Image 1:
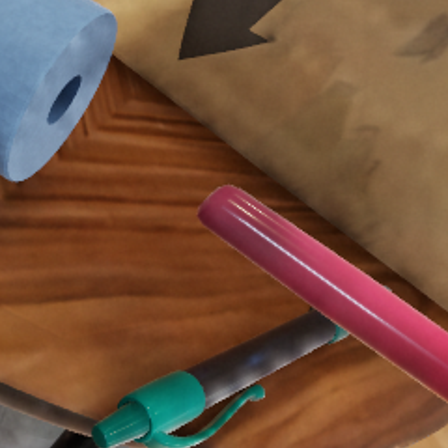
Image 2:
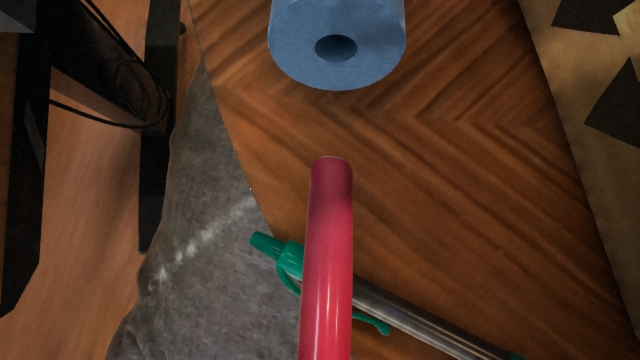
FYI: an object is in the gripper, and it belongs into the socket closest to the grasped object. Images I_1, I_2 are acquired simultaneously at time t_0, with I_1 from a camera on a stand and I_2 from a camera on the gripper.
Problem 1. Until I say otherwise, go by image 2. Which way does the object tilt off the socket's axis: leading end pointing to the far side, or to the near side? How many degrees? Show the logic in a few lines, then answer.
Leading end at [332, 158]
30 mm back along its center line: [325, 293]
If it were straight, that would be at [326, 292]
The difference has a component of 2.0 px to the far side
At about 0.82 px/mm, that's 2.0 / 0.82 = 2.4 mm
Its tail end leans asin(2.4 / 30) = 5° that way, so its leading end points to the near side
Final answer: Near side, 5 degrees

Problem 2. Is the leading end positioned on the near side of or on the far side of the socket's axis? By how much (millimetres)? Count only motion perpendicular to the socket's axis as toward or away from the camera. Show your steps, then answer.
Image 2: leading end at [332, 158], socket at [335, 48]
Image 1: leading end at [205, 197], socket at [64, 100]
Let g be the gap along the axis, d the offset away from image 2's camera, and s the offset to the right in image 2
s ≈ 0.2 mm
In image 2 it looks 23.8 mm out along the axis: 0.73 g + 0.68 d = 23.8
In image 1 it looks 1.7 mm across the axis (down is positive): 0.79 d - 0.62 s = 1.7
Solving: g = 30.5 mm, d = 2.3 mm
Final answer: Far side, 2.3 mm
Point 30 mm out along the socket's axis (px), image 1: [207, 187]
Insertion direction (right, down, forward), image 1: [-0.83, -0.53, 0.18]
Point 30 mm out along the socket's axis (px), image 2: [331, 151]
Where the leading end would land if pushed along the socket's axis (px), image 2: [336, 55]
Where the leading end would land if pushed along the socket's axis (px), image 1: [61, 109]
